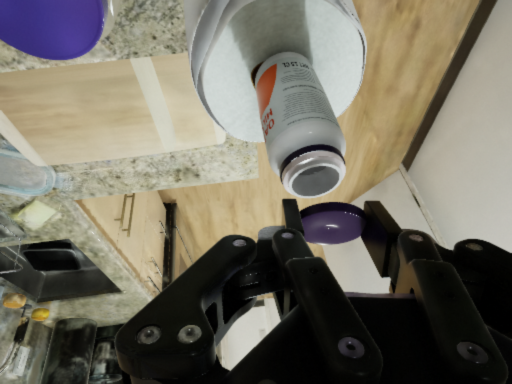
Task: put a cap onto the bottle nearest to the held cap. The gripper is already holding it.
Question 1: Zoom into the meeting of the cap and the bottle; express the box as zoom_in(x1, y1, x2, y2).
zoom_in(250, 130, 400, 280)
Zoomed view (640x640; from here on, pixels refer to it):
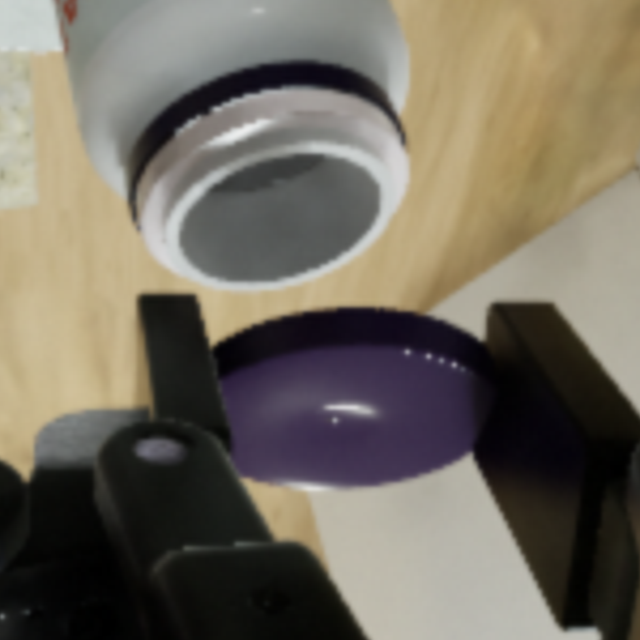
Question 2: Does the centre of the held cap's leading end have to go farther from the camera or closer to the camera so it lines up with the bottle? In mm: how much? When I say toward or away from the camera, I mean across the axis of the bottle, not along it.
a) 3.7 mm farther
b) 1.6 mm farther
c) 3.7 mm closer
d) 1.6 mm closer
b
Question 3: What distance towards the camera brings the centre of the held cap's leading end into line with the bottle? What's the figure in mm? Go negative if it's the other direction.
-1.6
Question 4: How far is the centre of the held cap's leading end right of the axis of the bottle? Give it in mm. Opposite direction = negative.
0.7
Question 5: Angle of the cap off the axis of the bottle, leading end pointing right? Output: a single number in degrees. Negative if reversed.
10.0
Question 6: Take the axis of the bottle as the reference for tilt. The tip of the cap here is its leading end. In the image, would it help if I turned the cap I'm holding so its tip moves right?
No
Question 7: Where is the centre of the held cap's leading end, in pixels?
(337, 389)
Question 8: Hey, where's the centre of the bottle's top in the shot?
(280, 223)
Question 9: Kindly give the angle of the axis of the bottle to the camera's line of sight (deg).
53.4 degrees
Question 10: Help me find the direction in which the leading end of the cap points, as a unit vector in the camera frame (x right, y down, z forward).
[0.04, -0.82, 0.56]
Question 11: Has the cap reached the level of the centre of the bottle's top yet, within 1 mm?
No
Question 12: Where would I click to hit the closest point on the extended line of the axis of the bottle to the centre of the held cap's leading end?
(333, 396)
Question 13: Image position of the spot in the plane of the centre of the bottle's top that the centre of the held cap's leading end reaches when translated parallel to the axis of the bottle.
(283, 215)
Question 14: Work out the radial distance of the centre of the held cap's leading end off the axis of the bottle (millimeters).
1.7 mm
